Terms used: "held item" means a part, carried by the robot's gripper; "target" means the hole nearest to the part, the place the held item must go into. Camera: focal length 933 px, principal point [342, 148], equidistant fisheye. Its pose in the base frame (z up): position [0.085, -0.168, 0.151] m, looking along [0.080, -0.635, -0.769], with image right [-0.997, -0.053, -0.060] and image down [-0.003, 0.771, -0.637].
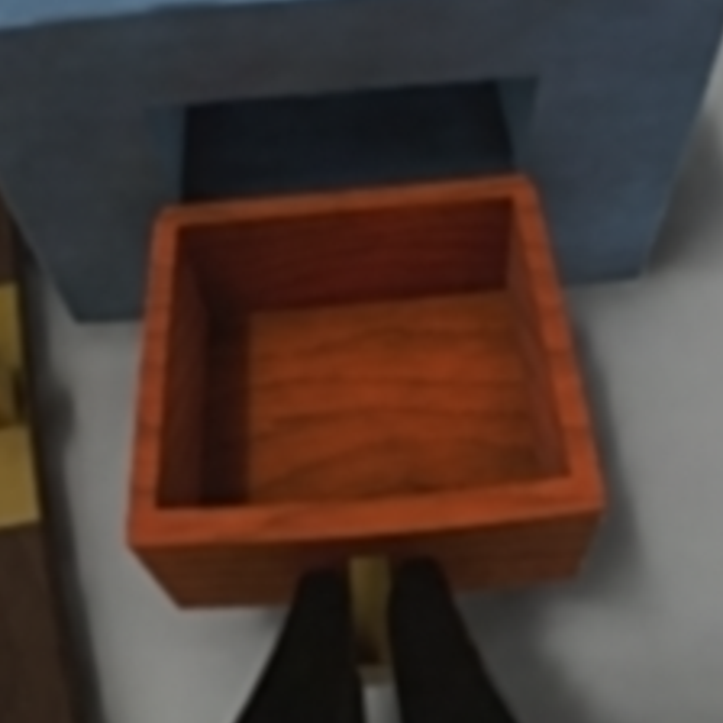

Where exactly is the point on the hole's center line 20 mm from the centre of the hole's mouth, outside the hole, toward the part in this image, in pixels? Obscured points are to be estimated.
[354, 268]
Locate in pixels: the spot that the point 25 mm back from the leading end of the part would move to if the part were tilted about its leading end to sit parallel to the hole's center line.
[361, 394]
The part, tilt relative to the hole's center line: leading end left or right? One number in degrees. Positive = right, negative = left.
0
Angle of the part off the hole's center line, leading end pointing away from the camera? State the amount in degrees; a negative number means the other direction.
5
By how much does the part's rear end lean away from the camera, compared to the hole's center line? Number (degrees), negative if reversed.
-5
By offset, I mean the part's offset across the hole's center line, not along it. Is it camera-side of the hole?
No.
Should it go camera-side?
Yes.
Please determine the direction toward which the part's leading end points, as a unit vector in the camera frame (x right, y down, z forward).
[-0.05, -0.71, 0.70]
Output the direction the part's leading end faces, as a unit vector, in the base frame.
[0.10, -0.99, -0.09]
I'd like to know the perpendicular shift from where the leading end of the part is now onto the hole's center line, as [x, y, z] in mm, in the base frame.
[-0.5, -0.1, 10.9]
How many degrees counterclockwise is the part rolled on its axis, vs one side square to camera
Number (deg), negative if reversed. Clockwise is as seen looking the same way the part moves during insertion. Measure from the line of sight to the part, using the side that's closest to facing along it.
2
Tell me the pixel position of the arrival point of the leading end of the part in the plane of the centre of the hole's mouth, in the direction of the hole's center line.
[346, 197]
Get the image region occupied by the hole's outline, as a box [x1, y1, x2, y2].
[141, 75, 539, 220]
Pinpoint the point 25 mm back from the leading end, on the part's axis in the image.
[359, 387]
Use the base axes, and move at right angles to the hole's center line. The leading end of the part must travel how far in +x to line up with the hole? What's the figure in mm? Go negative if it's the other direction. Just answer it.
-0.5
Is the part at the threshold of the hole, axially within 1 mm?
no
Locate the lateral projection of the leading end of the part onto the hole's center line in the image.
[349, 200]
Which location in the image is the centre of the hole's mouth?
[345, 153]
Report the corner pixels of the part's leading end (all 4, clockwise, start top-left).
[160, 204], [528, 171], [518, 275], [194, 304]
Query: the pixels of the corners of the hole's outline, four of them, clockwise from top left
[141, 107], [539, 75], [521, 193], [178, 220]
